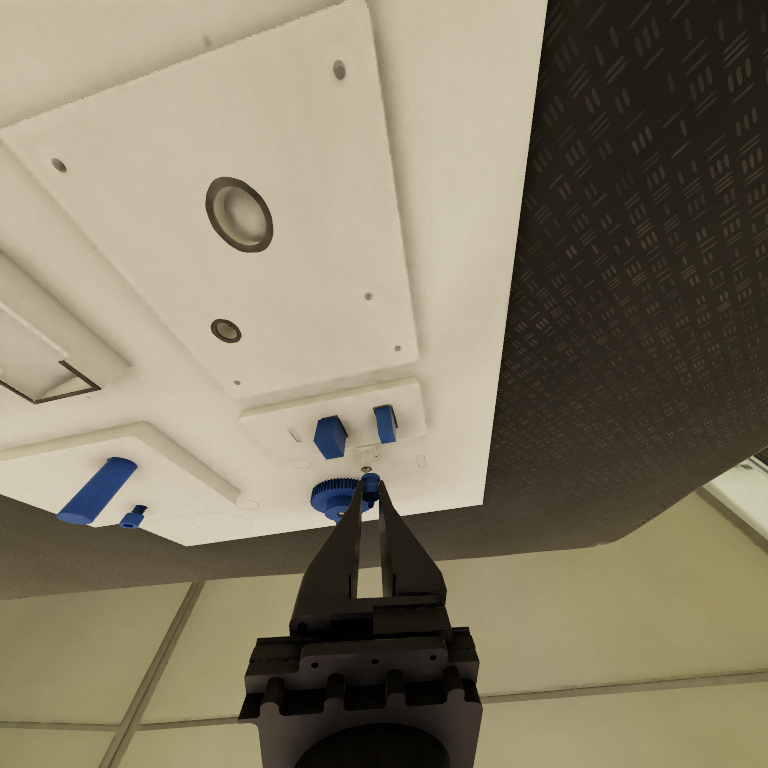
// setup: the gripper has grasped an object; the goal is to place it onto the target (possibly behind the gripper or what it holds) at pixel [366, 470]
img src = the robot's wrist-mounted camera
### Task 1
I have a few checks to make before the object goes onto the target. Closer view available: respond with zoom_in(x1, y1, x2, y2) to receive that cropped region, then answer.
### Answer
zoom_in(310, 450, 410, 550)
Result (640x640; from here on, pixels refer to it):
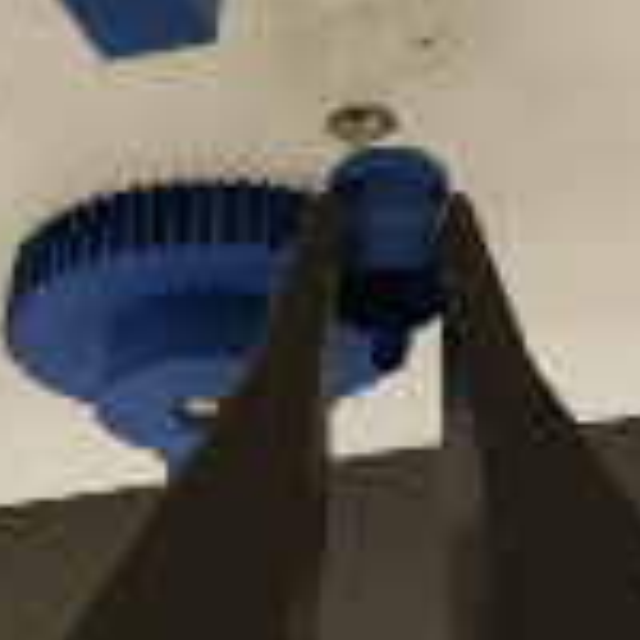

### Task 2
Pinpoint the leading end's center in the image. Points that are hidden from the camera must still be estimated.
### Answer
[388, 181]

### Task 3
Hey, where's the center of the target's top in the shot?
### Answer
[361, 129]

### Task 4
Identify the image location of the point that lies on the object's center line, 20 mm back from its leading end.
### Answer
[387, 345]

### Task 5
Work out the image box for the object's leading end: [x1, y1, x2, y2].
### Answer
[326, 142, 450, 219]

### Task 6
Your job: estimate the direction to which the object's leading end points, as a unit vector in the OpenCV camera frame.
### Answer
[-0.04, -0.54, 0.84]

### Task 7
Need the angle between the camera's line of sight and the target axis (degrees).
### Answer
60°

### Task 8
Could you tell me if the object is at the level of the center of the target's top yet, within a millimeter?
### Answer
No

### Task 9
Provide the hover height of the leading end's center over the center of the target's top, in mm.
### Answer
5 mm

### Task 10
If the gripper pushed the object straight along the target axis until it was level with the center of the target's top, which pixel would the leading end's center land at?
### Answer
[388, 138]

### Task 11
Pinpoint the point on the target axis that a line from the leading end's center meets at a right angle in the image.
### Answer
[361, 172]

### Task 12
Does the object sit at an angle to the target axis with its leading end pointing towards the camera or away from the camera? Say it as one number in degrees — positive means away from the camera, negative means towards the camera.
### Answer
+7

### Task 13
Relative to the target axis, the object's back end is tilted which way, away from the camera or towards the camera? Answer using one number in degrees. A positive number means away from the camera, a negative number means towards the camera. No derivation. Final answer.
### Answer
-7

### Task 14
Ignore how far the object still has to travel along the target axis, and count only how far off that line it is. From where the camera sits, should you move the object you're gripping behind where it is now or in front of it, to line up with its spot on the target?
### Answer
In front

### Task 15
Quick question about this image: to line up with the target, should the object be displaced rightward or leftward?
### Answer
It should be displaced leftward.

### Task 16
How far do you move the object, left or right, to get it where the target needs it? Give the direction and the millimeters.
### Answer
3 mm left
